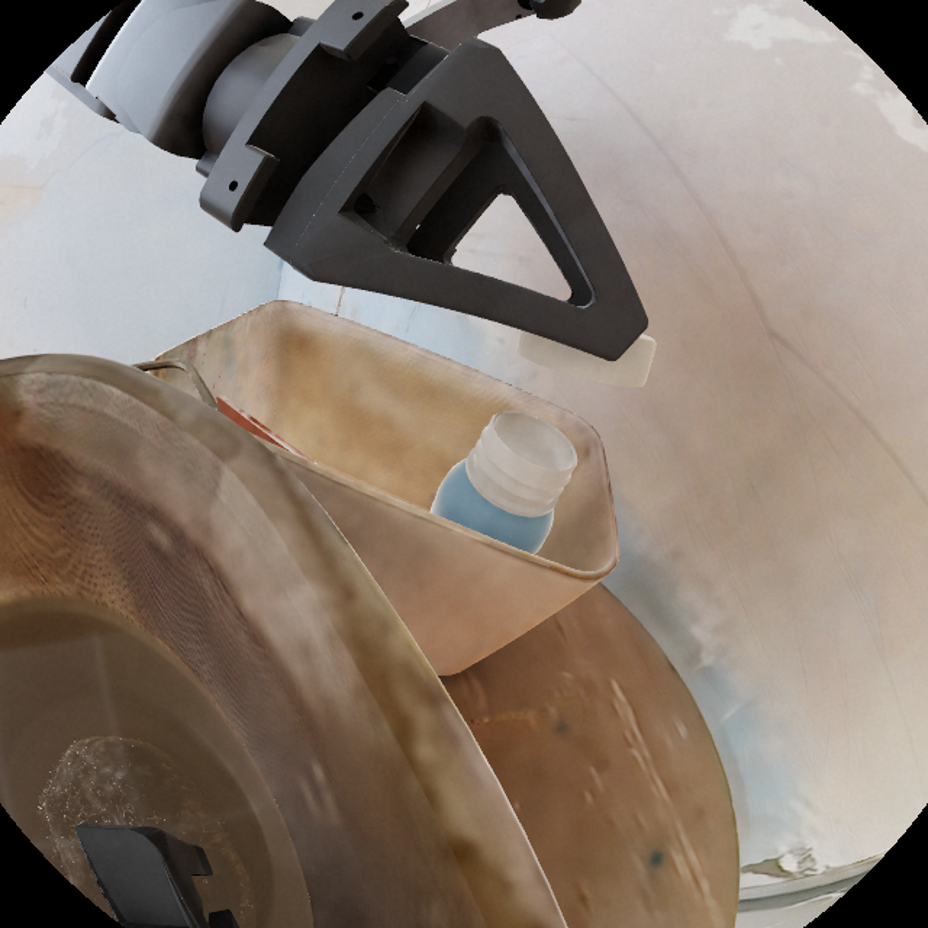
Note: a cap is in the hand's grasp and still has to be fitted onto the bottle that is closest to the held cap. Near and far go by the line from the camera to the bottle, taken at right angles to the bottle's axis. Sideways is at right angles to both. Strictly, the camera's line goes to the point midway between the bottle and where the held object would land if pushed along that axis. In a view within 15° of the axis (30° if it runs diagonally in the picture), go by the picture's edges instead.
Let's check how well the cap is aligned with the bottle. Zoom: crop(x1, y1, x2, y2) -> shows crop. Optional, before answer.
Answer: crop(400, 220, 720, 540)
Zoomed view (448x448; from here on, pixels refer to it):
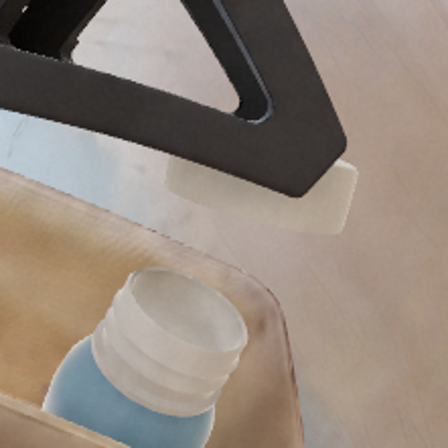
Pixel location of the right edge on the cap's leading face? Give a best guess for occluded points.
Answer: (342, 229)
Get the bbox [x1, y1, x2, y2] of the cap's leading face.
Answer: [162, 178, 341, 234]
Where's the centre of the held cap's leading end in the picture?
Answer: (253, 202)
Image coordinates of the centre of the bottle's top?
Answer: (190, 305)
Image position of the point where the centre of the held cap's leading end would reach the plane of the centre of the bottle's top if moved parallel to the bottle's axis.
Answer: (188, 317)
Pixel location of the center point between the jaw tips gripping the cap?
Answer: (299, 158)
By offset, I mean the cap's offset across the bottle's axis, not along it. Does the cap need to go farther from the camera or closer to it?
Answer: Farther from the camera, by 6 mm.
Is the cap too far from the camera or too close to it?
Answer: Too close to the camera, by 6 mm.
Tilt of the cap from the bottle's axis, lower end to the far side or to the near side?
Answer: near side
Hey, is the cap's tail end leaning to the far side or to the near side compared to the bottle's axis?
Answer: far side
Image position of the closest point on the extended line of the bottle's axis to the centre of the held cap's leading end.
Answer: (251, 194)
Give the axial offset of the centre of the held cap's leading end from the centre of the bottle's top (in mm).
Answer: 33 mm
